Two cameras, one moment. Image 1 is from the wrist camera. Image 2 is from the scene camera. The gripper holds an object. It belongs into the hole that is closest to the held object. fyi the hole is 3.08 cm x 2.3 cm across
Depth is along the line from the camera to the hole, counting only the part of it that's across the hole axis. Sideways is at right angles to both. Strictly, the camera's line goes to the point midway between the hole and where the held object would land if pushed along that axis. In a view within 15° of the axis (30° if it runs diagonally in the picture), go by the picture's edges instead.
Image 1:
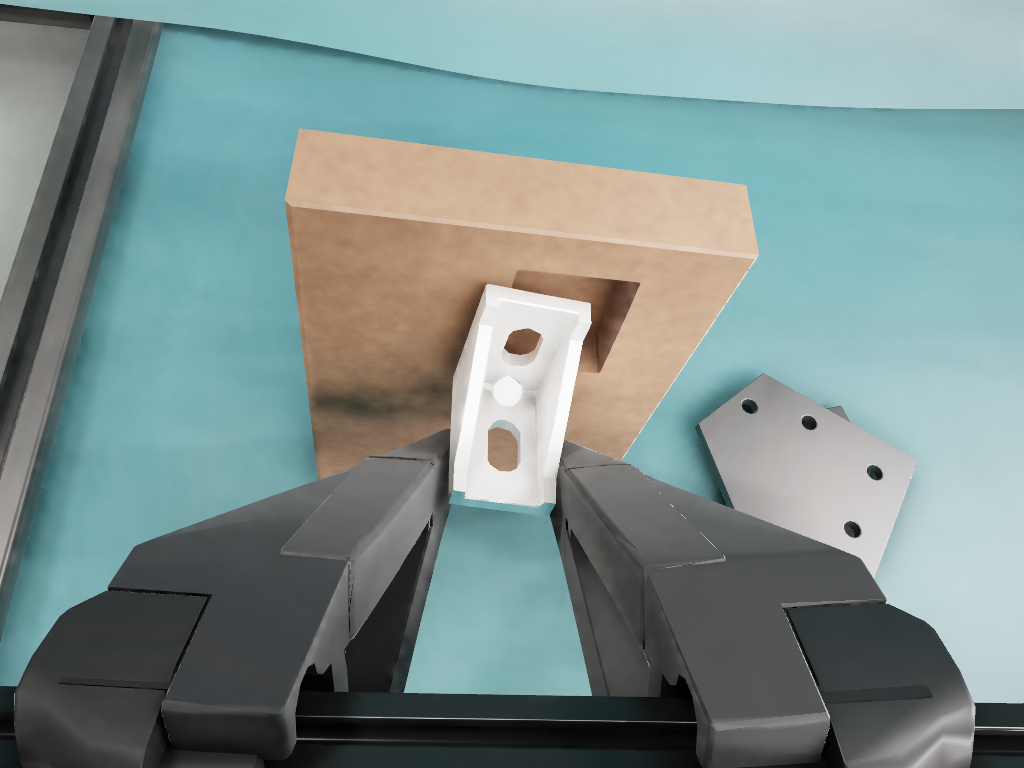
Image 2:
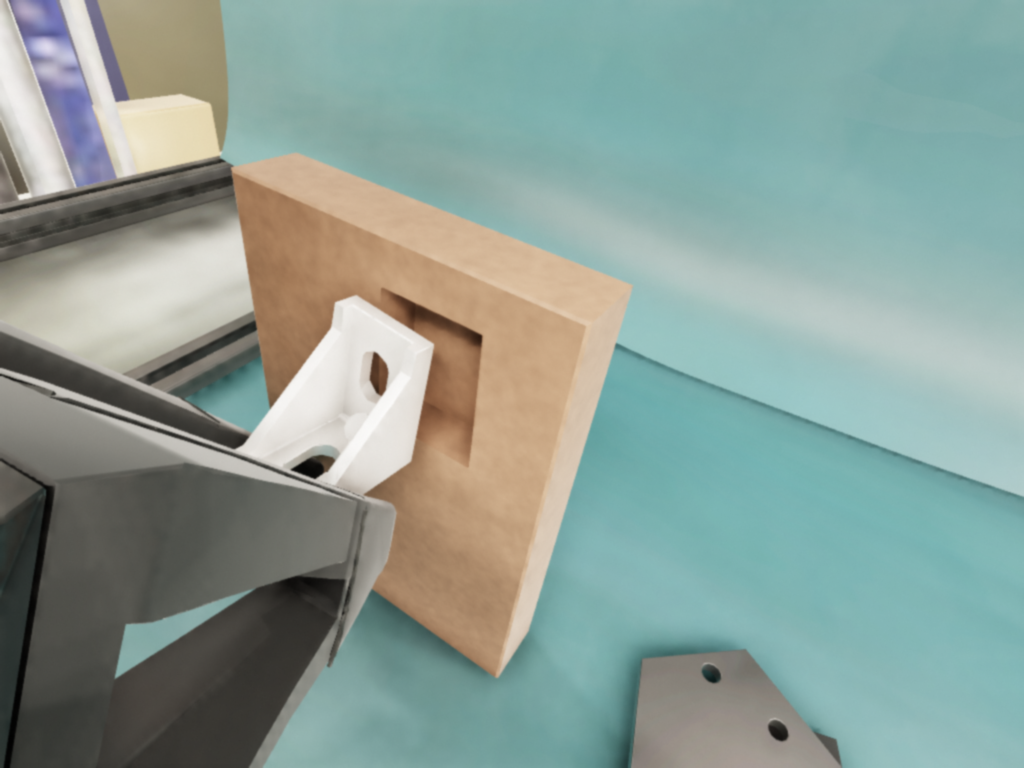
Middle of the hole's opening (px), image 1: (560, 326)
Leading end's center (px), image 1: (519, 342)
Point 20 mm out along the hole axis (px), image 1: (562, 421)
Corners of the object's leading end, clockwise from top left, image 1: (482, 282), (593, 302), (549, 392), (452, 377)
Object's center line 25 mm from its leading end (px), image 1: (517, 458)
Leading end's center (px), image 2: (383, 381)
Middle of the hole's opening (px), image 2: (425, 381)
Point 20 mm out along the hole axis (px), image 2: (346, 439)
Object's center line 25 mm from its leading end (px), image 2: (269, 441)
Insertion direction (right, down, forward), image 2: [0.52, -0.47, 0.71]
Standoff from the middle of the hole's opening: 3.1 mm
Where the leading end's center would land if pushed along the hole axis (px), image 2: (394, 373)
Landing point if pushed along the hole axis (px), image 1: (519, 328)

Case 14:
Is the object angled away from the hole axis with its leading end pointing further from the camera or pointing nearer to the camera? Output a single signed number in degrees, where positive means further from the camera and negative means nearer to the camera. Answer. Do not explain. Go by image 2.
4

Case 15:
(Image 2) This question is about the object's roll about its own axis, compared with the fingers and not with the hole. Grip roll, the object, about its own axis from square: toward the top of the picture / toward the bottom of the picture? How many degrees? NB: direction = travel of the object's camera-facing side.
Down, 13 deg

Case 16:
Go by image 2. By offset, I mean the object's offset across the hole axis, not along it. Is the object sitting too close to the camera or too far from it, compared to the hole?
Too far

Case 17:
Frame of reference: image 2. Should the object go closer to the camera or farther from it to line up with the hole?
Closer

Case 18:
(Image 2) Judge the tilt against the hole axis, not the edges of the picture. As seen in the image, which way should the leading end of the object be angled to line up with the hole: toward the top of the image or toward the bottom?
top

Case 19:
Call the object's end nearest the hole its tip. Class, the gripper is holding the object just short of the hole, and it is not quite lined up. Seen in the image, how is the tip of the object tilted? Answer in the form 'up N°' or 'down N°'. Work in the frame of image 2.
down 5°

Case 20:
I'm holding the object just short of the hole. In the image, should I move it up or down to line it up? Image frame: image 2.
down

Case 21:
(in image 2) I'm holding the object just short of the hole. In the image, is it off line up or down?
up

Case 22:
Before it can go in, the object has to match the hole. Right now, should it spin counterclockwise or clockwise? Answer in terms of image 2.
counterclockwise

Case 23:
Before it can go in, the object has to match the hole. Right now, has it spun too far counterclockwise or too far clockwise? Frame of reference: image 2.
clockwise
